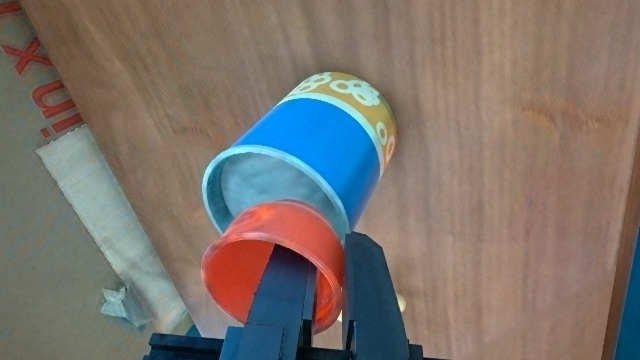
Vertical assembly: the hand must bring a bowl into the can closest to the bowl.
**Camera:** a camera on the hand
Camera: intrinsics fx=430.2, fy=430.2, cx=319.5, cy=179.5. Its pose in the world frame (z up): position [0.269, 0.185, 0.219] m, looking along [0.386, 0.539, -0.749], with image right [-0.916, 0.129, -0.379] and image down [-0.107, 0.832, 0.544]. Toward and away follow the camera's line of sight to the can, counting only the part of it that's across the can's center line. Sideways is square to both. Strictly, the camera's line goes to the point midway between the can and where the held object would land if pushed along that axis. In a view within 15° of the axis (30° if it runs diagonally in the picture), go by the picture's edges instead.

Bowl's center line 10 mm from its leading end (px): (289, 245)
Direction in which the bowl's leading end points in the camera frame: [0.24, -0.55, 0.80]

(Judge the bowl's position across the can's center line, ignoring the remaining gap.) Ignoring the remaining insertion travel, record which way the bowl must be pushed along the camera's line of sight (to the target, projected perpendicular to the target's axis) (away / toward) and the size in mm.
Away, 8.3 mm

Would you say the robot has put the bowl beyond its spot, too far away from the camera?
No

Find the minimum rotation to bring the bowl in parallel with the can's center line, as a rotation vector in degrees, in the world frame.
[0, 9, 0]

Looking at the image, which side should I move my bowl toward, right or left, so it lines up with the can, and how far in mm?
Left, 10.1 mm

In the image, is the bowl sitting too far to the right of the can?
Yes
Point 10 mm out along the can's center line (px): (258, 234)

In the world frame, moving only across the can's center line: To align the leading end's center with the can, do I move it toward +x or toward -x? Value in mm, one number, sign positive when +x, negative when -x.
+13.0
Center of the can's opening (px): (271, 218)
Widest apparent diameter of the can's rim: 152 px
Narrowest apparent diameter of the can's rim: 99 px

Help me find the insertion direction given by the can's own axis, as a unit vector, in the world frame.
[0.00, 0.00, -1.00]

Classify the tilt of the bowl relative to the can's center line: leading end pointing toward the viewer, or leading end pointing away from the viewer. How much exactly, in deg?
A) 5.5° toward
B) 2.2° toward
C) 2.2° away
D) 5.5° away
D

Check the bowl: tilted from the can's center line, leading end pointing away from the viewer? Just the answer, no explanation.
Yes
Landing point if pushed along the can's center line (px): (300, 222)
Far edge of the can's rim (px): (246, 255)
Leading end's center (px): (296, 227)

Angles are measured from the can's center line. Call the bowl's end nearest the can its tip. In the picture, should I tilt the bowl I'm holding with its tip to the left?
No
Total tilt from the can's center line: 8.8°
